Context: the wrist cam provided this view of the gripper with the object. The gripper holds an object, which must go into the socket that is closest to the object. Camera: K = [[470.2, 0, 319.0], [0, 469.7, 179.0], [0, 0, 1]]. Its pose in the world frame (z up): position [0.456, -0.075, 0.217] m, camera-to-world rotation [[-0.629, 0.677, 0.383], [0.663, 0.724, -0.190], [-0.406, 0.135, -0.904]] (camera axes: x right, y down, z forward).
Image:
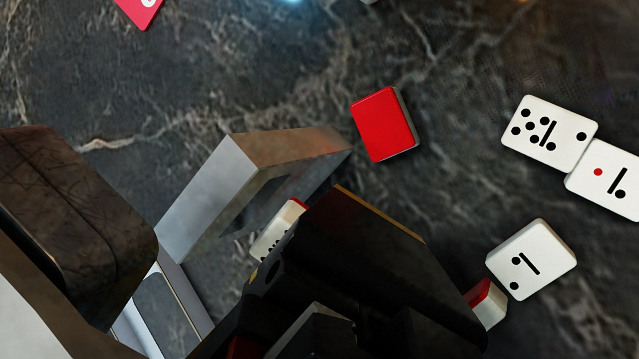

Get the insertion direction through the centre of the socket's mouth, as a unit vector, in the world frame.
[0.00, -1.00, 0.00]

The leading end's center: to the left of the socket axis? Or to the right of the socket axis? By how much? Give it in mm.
0.5 mm left

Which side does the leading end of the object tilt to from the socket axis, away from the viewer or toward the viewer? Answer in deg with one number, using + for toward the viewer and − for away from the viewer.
14

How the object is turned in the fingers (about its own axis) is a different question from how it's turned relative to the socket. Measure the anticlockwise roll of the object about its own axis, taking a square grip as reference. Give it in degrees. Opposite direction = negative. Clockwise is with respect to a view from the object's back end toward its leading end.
21

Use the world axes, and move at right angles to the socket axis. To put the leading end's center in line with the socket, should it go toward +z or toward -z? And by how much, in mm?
0.3 mm -z

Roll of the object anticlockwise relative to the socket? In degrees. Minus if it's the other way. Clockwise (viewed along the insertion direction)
21

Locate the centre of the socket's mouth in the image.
(254, 205)

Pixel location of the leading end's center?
(268, 224)

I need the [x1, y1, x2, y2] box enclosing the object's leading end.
[246, 193, 292, 253]

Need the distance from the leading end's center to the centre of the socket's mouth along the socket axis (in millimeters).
9.0

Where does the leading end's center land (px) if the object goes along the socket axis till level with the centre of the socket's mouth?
(253, 206)

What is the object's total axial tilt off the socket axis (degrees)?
19
